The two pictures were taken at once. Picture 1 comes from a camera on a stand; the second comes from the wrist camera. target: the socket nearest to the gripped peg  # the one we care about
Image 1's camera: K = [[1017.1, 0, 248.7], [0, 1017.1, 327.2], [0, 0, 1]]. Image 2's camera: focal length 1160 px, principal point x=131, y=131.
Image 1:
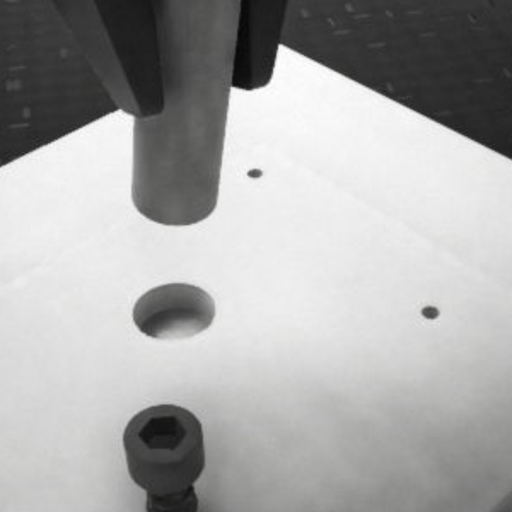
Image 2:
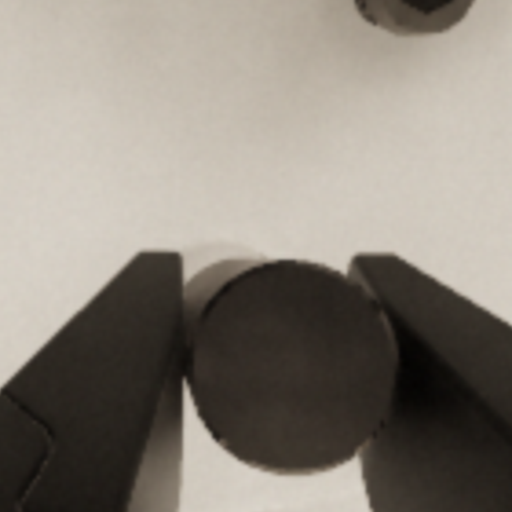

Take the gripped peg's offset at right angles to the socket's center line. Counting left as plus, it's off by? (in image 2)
2 mm
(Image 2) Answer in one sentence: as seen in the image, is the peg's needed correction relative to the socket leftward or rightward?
Its needed correction is rightward.
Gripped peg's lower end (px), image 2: x=239, y=326
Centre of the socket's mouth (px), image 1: x=174, y=310
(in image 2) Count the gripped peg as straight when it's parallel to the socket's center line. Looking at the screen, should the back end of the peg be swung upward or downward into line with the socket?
downward
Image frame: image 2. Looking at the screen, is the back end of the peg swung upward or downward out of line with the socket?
upward
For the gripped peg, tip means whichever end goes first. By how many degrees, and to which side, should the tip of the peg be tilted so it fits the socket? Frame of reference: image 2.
4° to the left
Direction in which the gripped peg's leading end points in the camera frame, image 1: [-0.11, 0.64, 0.76]
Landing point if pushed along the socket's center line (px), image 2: x=208, y=281
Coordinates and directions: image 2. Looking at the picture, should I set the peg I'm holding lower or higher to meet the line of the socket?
lower
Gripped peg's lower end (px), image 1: x=174, y=197
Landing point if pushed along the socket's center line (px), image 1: x=185, y=313
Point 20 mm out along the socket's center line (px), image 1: x=166, y=235
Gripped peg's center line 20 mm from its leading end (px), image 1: x=180, y=112
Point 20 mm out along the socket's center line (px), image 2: x=240, y=326
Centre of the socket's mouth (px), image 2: x=219, y=296
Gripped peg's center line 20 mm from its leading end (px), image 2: x=256, y=339
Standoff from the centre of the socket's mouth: 30 mm
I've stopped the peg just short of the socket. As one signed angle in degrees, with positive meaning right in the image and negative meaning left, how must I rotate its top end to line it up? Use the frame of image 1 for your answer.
-7°
